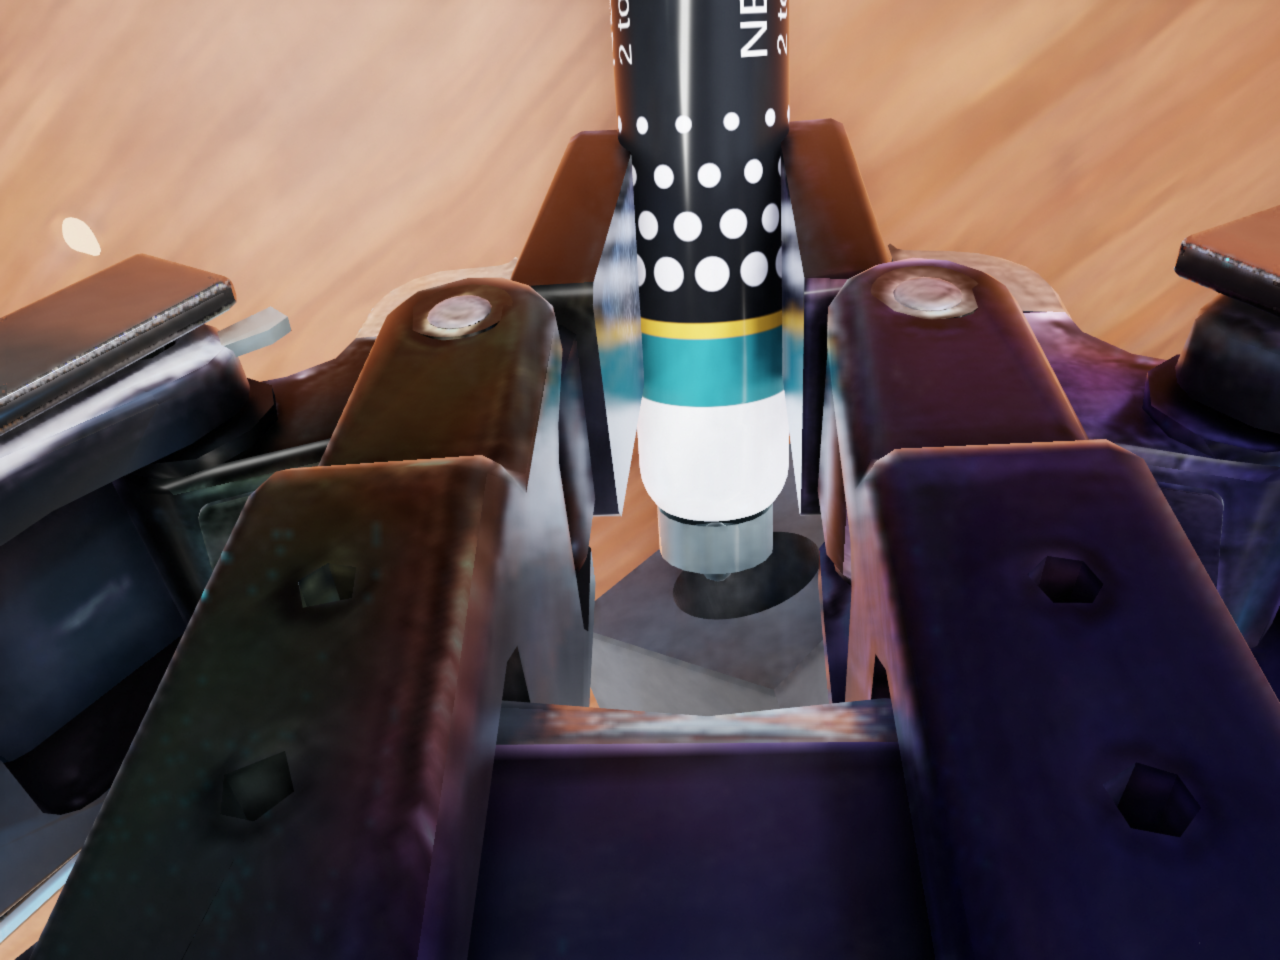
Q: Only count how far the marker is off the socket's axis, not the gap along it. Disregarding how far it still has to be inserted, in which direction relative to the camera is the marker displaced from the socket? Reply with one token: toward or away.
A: toward
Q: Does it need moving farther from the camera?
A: Yes.
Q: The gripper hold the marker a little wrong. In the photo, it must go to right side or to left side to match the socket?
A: Right side
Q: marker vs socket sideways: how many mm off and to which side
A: 3 mm, left
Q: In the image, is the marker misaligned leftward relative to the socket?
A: Yes
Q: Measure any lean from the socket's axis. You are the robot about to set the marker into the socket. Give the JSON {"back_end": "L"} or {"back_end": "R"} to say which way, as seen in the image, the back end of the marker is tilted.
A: {"back_end": "R"}
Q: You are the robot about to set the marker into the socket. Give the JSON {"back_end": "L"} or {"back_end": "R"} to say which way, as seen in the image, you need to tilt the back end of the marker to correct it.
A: {"back_end": "L"}
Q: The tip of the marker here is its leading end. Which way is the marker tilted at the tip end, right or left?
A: Left
